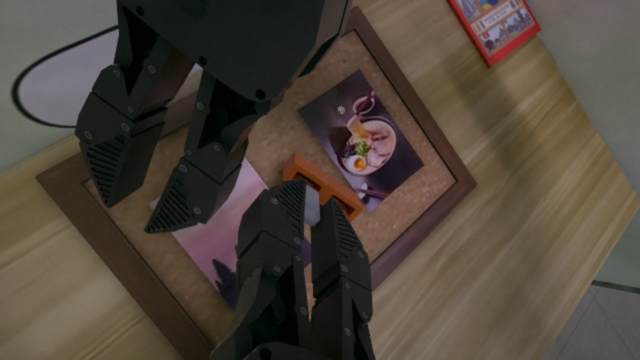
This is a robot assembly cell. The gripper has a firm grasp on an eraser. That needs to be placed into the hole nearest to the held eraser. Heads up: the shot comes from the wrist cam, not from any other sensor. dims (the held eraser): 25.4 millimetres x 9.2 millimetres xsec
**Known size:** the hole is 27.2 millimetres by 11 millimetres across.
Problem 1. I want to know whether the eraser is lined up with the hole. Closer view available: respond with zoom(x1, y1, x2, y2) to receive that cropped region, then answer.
zoom(250, 130, 350, 230)
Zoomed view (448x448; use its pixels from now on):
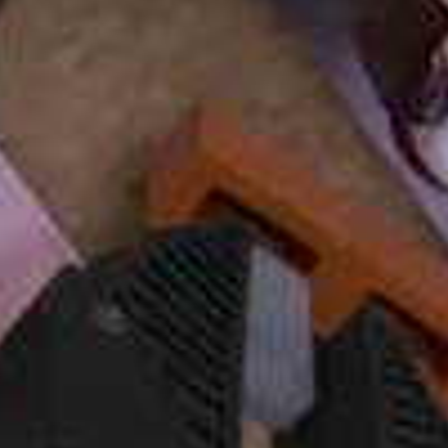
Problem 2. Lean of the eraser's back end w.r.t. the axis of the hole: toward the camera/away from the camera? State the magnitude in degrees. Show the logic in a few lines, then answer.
If it were straight, the eraser would be seen about 25° from end-on
It's seen about 31° from end-on
Its back end leans 31 - 25 = 6° away from the camera, so its leading end points toward the camera
Final answer: Away, 6 degrees
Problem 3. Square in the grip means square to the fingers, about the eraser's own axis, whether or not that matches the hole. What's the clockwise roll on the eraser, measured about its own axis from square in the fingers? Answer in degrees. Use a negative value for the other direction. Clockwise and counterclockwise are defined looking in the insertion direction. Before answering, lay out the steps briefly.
Across its leading end, its midline runs from (194, 226) to (291, 290)
Square in the fingers, that would run from (193, 227) to (291, 290)
So it's rolled about 1° clockwise
Final answer: 1
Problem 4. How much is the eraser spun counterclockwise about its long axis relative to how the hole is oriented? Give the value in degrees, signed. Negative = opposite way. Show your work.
Across its leading end, its midline runs from (194, 226) to (291, 290)
Matched to the hole, that would run from (193, 228) to (292, 289)
So it's rolled about 2° clockwise
Final answer: -2
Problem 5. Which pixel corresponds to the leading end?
(243, 259)
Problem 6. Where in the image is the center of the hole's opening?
(253, 241)
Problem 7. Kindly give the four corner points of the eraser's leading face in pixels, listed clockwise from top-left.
(209, 209), (305, 274), (276, 306), (179, 243)
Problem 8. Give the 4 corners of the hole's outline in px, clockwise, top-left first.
(214, 183), (323, 256), (291, 296), (182, 225)
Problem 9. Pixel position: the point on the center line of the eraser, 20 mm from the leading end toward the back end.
(245, 315)
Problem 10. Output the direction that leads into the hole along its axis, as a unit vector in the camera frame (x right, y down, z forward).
[-0.06, -0.39, 0.92]
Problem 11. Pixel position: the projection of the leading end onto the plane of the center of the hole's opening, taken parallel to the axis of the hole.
(243, 240)
